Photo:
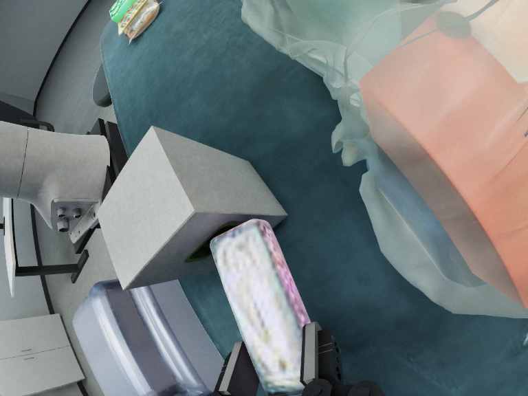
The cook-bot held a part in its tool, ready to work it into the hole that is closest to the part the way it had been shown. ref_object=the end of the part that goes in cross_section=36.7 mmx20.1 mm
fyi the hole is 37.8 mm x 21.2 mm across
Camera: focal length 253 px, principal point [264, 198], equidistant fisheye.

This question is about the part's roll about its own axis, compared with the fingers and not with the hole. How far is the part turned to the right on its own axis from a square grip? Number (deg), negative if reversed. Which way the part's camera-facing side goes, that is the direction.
0
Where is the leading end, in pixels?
[237, 228]
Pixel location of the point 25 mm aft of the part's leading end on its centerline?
[252, 269]
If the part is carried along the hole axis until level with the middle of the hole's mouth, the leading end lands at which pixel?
[232, 221]
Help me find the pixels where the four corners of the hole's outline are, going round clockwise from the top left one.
[186, 259], [223, 225], [242, 225], [207, 256]
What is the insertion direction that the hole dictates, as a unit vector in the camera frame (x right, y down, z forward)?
[-0.54, -0.76, 0.35]
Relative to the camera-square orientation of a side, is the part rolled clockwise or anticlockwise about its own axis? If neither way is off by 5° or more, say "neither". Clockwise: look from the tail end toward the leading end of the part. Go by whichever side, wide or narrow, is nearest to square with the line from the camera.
Anticlockwise
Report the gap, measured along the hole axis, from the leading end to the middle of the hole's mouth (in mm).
5
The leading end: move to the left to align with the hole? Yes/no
Yes
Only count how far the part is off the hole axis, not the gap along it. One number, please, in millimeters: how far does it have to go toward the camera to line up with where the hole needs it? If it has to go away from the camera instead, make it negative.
-17 mm
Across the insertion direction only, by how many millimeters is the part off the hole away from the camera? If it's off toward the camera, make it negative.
-17 mm
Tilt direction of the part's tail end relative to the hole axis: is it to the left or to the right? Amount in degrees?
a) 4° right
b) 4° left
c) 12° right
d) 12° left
d
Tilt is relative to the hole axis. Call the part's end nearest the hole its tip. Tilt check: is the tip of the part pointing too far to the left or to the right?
right
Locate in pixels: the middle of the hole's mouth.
[214, 242]
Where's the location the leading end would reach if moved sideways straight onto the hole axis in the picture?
[218, 249]
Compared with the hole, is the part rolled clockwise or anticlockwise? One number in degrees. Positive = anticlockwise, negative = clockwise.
-7
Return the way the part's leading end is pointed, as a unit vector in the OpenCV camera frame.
[-0.36, -0.89, 0.28]
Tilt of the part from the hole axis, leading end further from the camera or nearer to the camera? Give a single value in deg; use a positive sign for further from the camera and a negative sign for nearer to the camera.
-6
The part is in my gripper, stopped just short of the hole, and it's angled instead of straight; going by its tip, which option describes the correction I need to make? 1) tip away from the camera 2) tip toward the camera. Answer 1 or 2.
1
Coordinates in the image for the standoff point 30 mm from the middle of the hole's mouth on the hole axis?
[238, 282]
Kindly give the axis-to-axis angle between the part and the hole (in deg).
13
